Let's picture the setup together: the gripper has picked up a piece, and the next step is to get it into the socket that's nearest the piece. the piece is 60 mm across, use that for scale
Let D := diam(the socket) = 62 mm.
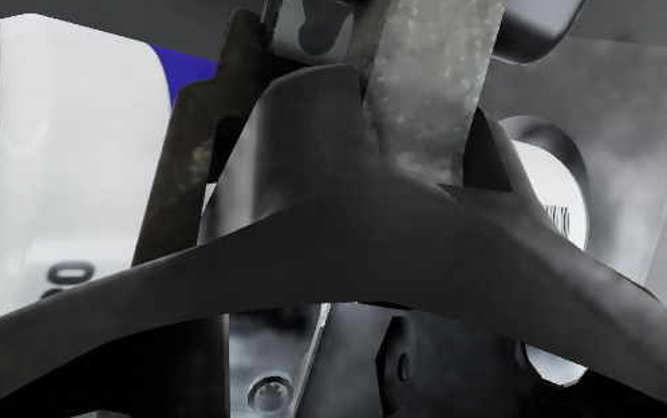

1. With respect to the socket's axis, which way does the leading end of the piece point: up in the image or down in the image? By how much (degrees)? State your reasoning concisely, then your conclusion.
Leading end at (517, 224)
50 mm back along its center line: (425, 216)
If it were straight, that would be at (427, 219)
The difference has a component of 2.4 px up in the image
At about 3.22 px/mm, that's 2.4 / 3.22 = 0.7 mm
Its tail end leans asin(0.7 / 50) = 1° that way, so its leading end points down in the image
Answer: down, 1°
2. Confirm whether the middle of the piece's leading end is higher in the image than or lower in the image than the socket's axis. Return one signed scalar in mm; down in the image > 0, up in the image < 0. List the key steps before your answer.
Leading end at (517, 224), socket at (515, 192)
Gap along the axis ≈ 10.0 mm
Pushed straight in, it lands at (531, 225)
Its miss has a component of 31.5 px down in the image
Scale that way ≈ 2.55 px/mm
Offset = 31.5 / 2.55 = 12.4 mm
Answer: +12.4
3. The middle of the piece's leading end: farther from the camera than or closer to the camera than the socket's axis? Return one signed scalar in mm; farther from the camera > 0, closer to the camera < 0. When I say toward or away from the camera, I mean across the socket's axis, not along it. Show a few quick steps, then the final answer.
Leading end at (517, 224), socket at (515, 192)
Gap along the axis ≈ 10.0 mm
Pushed straight in, it lands at (531, 225)
Its miss has a component of 18.9 px closer to the camera
Scale that way ≈ 2.2 px/mm
Offset = 18.9 / 2.2 = 8.6 mm
Answer: -8.6
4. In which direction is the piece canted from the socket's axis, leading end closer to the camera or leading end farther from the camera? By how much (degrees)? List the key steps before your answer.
If it were straight, the piece would be seen about 33° from end-on
It's seen about 34° from end-on
Its tail end leans 34 - 33 = 1° farther from the camera, so its leading end points closer to the camera
Answer: closer, 1°
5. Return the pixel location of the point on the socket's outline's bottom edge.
(508, 270)
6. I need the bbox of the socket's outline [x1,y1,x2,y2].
[455, 115, 588, 271]
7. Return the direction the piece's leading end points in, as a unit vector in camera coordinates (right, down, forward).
[0.72, 0.13, 0.68]
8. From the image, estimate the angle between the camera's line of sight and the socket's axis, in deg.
34°
